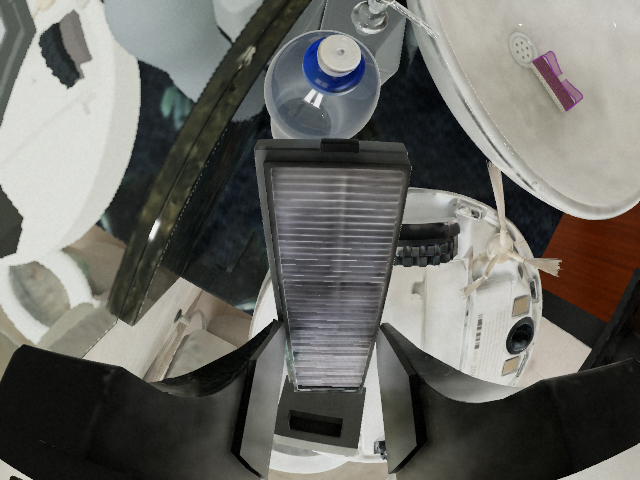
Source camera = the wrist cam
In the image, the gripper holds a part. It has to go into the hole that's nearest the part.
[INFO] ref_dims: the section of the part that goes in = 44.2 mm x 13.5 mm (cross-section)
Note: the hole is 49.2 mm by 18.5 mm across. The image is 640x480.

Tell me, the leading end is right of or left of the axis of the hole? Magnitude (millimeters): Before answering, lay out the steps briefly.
Leading end at (325, 384), hole at (314, 423)
Gap along the axis ≈ 100.9 mm
Pushed straight in, it lands at (324, 427)
Its miss has a component of 10.6 px right
Scale that way ≈ 1.14 px/mm
Offset = 10.6 / 1.14 = 9.3 mm
Answer: 9.3 mm right
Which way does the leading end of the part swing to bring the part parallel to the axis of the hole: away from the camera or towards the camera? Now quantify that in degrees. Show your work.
Leading end at (325, 384)
50 mm back along its center line: (326, 342)
If it were straight, that would be at (325, 344)
The difference has a component of 2.1 px away from the camera
At about 1.75 px/mm, that's 2.1 / 1.75 = 1.2 mm
Its rear end leans asin(1.2 / 50) = 1° that way, so its leading end points towards the camera
Answer: 1° away
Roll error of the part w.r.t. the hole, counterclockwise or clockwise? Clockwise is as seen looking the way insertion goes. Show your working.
Across its leading end, its midline runs from (289, 382) to (361, 384)
Matched to the hole, that would run from (290, 378) to (360, 389)
So it's rolled about 9° counterclockwise
Answer: counterclockwise
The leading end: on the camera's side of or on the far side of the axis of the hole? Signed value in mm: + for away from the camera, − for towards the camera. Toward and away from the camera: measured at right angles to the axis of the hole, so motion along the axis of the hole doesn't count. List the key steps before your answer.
Leading end at (325, 384), hole at (314, 423)
Gap along the axis ≈ 100.9 mm
Pushed straight in, it lands at (324, 427)
Its miss has a component of 4.0 px towards the camera
Scale that way ≈ 1.04 px/mm
Offset = 4.0 / 1.04 = 3.8 mm
Answer: -3.8
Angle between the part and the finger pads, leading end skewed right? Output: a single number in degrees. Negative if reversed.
0
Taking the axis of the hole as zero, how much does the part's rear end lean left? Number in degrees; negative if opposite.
-1
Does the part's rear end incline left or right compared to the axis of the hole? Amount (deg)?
1° right
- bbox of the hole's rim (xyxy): [287, 410, 342, 437]
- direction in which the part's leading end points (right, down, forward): [0.00, 0.76, 0.65]
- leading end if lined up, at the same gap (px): (309, 379)
